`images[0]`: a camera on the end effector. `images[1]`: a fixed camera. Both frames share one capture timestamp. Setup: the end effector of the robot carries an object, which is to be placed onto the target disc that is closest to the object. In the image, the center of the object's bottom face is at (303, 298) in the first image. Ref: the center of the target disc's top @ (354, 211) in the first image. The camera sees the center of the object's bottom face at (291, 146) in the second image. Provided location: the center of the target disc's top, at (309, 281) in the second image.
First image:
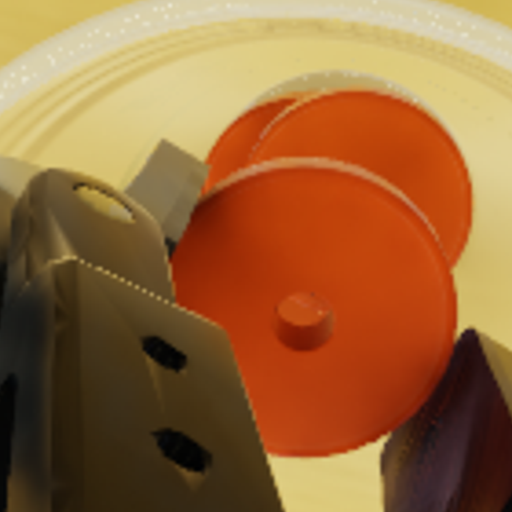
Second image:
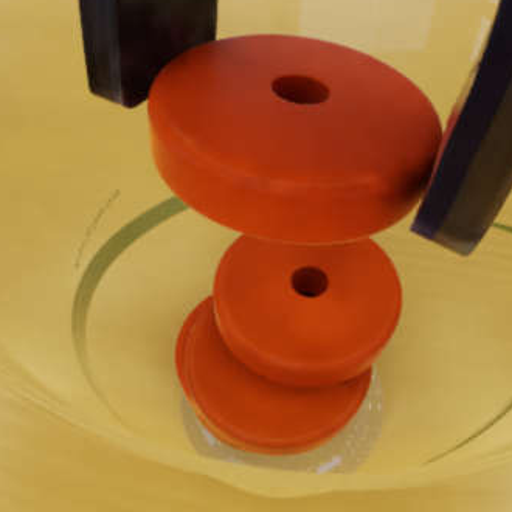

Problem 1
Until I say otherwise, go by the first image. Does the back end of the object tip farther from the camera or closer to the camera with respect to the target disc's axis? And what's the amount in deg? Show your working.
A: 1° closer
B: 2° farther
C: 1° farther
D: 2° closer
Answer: Leading end at (303, 298)
10 mm back along its center line: (303, 325)
If it were straight, that would be at (297, 327)
The difference has a component of 2.8 px closer to the camera
At about 7.69 px/mm, that's 2.8 / 7.69 = 0.4 mm
Its back end leans asin(0.4 / 10) = 2° that way, so its leading end points farther from the camera
Final answer: D

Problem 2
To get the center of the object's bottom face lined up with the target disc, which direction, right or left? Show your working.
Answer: Leading end at (303, 298), target disc at (354, 211)
Gap along the axis ≈ 34.7 mm
Pushed straight on, it lands at (318, 224)
Its miss has a component of 34.2 px left
Scale that way ≈ 6.22 px/mm
Offset = 34.2 / 6.22 = 5.5 mm
Final answer: Right

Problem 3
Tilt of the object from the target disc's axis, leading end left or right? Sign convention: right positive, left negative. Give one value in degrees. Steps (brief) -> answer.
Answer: Leading end at (303, 298)
10 mm back along its center line: (303, 325)
If it were straight, that would be at (297, 327)
The difference has a component of 6.3 px right
At about 8.28 px/mm, that's 6.3 / 8.28 = 0.8 mm
Its back end leans asin(0.8 / 10) = 5° that way, so its leading end points left
Final answer: -5
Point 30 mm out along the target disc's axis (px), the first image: (349, 271)
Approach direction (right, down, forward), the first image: [0.08, -0.31, 0.95]
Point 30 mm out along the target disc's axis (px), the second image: (327, 161)
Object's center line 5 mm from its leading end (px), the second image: (296, 116)
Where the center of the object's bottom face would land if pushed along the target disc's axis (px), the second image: (280, 292)

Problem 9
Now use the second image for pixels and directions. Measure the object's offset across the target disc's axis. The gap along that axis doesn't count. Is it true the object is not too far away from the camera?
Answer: Yes

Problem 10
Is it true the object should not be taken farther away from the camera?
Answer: No

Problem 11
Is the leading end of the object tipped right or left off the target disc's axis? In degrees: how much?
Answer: 4° left

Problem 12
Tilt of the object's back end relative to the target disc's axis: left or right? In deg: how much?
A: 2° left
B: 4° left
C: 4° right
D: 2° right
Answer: C
